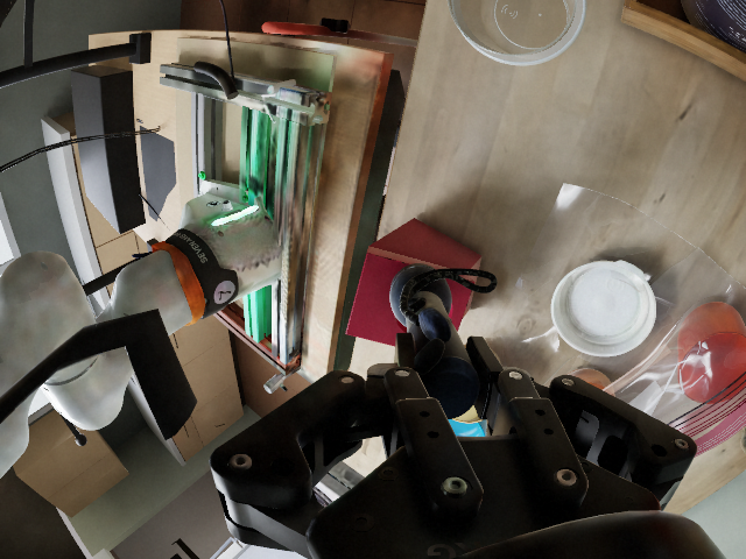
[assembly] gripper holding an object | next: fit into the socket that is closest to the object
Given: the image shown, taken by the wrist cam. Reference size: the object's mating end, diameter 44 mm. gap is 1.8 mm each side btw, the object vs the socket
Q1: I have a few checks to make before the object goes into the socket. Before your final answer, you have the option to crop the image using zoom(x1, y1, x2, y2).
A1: zoom(290, 190, 520, 420)
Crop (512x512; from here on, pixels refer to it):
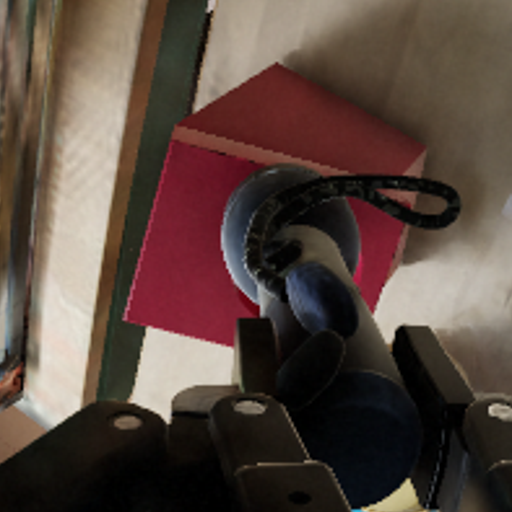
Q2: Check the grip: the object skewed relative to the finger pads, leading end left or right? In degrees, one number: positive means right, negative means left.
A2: 1
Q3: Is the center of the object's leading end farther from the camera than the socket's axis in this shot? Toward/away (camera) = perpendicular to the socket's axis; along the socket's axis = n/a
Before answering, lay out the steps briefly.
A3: Leading end at (285, 223), socket at (297, 267)
Gap along the axis ≈ 11.9 mm
Pushed straight in, it lands at (282, 214)
Its miss has a component of 54.8 px closer to the camera
Scale that way ≈ 2.67 px/mm
Offset = 54.8 / 2.67 = 20.5 mm
Final answer: no
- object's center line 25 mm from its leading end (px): (292, 244)
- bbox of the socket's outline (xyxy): [230, 203, 362, 328]
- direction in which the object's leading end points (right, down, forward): [0.03, -0.23, 0.97]
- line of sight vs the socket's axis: 20°
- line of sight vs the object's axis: 16°
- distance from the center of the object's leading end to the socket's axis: 20.5 mm
